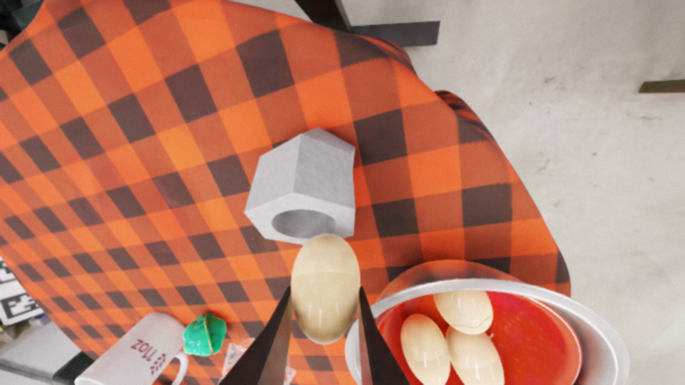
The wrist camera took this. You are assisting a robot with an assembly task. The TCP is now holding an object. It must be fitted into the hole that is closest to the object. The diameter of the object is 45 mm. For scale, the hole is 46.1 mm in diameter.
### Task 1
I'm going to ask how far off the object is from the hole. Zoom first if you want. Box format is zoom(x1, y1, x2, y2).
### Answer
zoom(240, 150, 460, 370)
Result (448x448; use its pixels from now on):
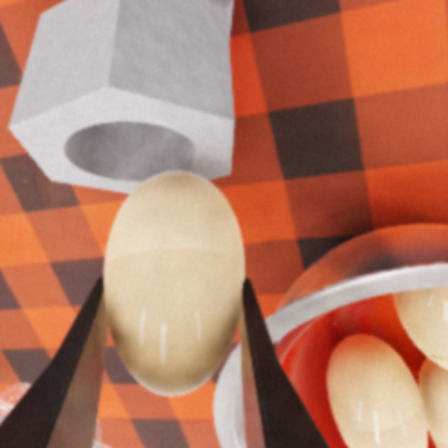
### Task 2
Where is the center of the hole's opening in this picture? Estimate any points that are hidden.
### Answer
(132, 155)
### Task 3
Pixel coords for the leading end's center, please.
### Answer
(176, 175)
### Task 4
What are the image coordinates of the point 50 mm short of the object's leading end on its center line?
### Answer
(174, 333)
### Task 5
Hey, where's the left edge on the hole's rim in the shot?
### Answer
(64, 152)
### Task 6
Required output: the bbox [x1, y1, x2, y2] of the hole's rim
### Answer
[63, 121, 197, 180]
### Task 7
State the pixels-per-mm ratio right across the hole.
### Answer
2.9
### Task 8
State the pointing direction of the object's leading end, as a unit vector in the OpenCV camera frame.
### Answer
[-0.03, -0.82, 0.57]
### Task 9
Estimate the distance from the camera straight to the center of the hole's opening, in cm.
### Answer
15.2 cm
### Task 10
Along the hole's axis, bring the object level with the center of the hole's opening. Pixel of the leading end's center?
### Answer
(177, 165)
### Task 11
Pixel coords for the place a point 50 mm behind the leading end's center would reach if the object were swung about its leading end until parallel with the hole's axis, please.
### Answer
(174, 332)
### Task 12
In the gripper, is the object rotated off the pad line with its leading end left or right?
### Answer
left
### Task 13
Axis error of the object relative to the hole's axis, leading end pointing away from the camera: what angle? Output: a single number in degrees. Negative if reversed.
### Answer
-1
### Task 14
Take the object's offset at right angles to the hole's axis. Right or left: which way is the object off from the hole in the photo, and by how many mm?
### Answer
Right, 16 mm
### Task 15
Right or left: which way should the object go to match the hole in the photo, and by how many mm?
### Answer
Left, 16 mm
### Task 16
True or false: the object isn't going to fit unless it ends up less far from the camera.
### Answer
True
